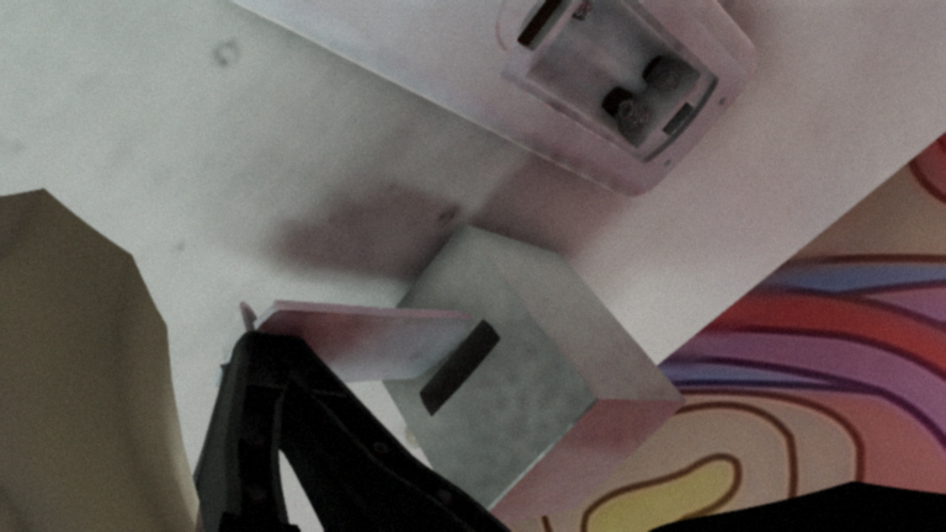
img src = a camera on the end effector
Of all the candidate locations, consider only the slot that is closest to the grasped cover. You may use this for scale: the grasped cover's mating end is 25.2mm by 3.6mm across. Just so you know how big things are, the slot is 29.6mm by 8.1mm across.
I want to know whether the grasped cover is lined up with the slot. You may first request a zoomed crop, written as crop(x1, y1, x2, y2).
crop(140, 140, 520, 520)
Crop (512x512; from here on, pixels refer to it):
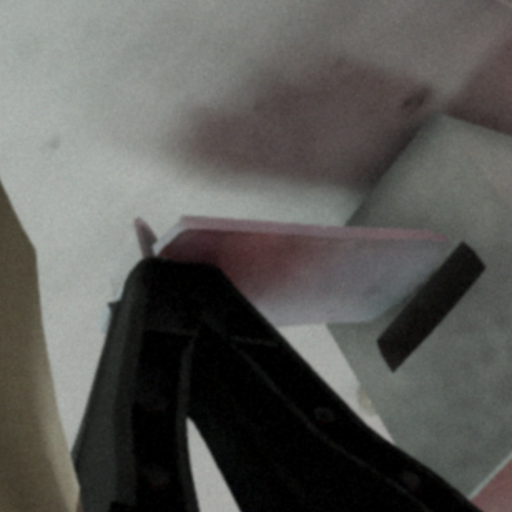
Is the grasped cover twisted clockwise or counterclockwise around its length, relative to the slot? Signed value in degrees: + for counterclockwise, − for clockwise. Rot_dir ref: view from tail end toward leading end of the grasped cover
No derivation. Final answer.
-6
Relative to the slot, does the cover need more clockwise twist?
No.
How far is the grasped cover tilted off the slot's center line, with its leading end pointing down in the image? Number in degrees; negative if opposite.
-4
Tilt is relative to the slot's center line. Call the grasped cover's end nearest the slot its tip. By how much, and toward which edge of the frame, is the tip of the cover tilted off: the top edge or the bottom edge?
4° toward the top edge
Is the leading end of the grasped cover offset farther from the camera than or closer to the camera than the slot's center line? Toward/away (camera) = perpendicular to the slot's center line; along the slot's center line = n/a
Farther
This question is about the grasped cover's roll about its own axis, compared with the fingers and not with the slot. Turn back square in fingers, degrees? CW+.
-5°
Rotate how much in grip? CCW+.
+5°
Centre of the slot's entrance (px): (428, 307)
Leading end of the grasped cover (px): (417, 278)
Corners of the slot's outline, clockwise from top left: (464, 238), (487, 269), (393, 375), (374, 343)
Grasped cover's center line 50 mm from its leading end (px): (200, 276)
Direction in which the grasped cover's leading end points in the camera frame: [0.63, 0.09, 0.77]
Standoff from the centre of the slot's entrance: 1.6 mm
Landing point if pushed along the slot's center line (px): (422, 279)
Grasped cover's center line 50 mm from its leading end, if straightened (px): (205, 256)
